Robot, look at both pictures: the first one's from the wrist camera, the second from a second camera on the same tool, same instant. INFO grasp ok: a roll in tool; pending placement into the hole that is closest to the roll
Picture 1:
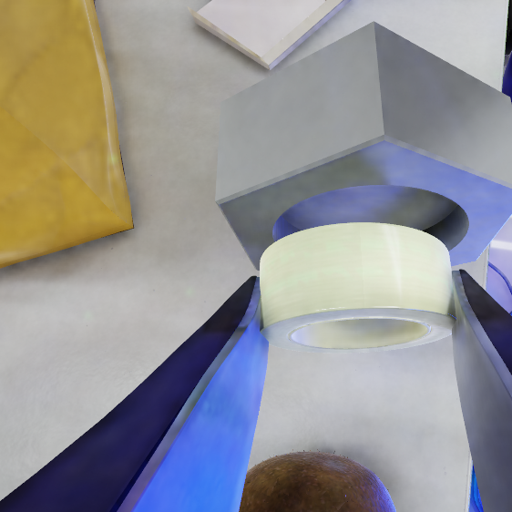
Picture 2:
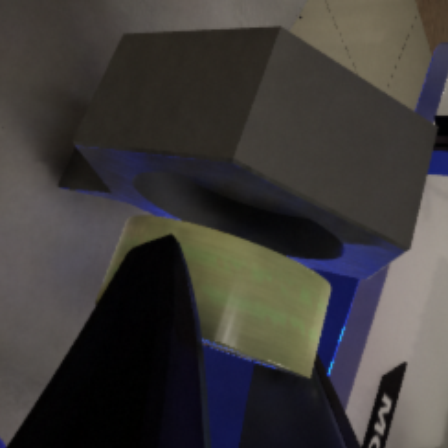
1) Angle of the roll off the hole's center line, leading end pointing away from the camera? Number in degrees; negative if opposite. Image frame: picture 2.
0.5
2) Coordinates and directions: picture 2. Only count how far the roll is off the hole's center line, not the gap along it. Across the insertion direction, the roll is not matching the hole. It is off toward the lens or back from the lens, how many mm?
Toward the lens, 6 mm.
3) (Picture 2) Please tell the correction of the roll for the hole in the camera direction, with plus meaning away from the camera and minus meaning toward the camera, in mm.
+6 mm
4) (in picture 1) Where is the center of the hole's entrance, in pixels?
(371, 238)
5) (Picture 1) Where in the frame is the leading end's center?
(356, 265)
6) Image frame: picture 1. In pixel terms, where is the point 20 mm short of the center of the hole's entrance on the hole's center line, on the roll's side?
(377, 311)
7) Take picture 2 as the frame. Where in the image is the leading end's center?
(228, 256)
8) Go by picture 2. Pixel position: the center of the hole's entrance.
(236, 220)
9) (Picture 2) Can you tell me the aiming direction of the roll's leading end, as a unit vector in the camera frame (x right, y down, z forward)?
[0.30, -0.88, 0.36]
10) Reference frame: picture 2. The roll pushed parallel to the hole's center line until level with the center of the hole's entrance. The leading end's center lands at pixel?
(242, 215)
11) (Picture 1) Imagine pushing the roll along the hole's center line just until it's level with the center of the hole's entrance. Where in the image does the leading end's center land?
(354, 231)
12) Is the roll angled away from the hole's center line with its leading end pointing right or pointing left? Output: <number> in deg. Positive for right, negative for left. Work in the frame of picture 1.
0.1
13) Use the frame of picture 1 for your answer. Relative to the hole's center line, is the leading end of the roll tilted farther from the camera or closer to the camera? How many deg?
farther, 0.6°
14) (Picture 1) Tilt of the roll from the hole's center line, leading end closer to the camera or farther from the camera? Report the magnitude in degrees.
farther, 0.6°
